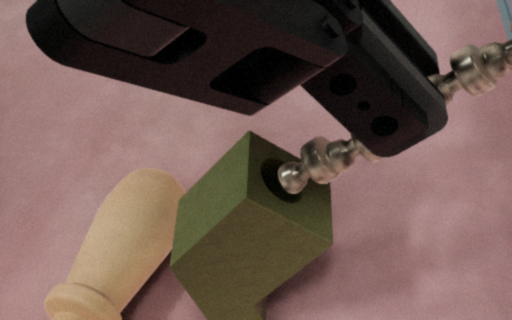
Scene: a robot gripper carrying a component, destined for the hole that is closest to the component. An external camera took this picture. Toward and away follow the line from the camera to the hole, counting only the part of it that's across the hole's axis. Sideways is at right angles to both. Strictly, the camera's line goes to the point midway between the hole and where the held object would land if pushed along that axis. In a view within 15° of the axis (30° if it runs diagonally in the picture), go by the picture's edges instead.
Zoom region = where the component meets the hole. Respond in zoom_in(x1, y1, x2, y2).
zoom_in(190, 70, 360, 240)
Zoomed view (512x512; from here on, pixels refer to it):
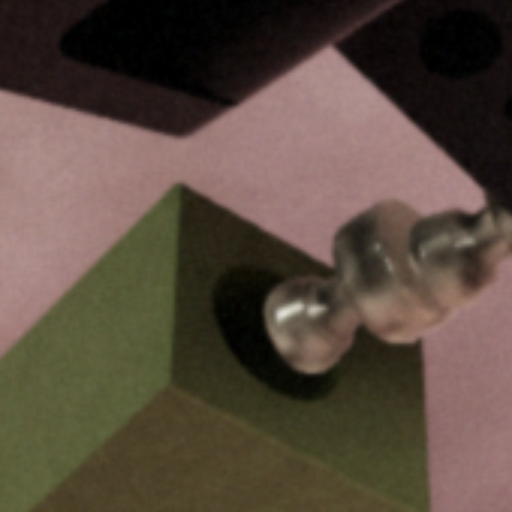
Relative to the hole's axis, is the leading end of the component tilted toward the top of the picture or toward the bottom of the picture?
Up
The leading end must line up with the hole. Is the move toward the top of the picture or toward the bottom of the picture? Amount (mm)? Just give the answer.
0.9 mm up
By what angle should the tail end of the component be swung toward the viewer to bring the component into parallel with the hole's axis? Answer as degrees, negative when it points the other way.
6
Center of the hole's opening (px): x=277, y=332
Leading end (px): x=286, y=336
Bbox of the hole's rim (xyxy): [212, 264, 340, 401]
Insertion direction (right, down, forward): [-0.59, 0.56, 0.58]
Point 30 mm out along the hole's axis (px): x=481, y=148
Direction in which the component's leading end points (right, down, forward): [-0.74, 0.46, 0.49]
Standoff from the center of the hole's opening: 1.5 mm
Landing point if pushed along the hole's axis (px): x=277, y=345
